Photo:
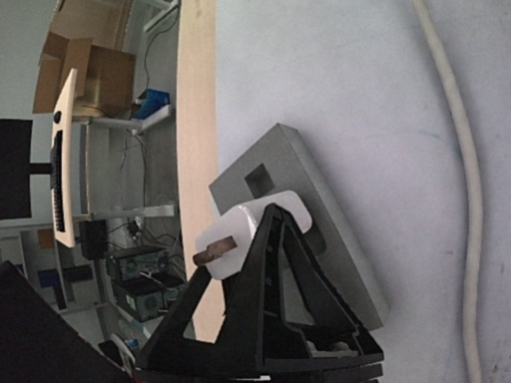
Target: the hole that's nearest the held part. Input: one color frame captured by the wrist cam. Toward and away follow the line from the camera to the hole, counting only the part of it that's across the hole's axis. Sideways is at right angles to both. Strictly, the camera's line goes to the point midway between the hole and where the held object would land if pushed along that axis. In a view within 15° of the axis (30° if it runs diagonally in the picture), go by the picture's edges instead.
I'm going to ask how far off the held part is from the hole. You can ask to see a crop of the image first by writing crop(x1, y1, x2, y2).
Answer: crop(180, 90, 370, 280)
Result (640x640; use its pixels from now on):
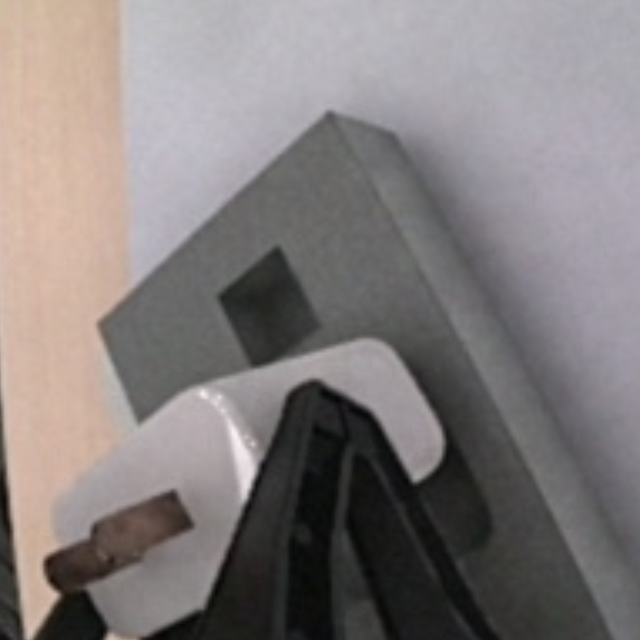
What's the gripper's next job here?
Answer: Swing the held part's back end 6.5° up in the image, pivoting on its leading end. Move the held part 16.3 mm down in the image. Then push it straight in.
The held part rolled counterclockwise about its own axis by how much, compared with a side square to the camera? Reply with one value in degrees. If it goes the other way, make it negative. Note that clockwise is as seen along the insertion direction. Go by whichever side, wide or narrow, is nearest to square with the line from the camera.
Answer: 6.5
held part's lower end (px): (330, 448)
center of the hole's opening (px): (371, 524)
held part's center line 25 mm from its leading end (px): (252, 483)
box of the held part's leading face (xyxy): [230, 339, 446, 542]
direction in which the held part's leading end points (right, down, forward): [0.59, -0.14, 0.80]
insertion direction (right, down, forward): [0.62, -0.03, 0.78]
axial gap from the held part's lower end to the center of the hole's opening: 5.8 mm
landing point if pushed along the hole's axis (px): (346, 444)
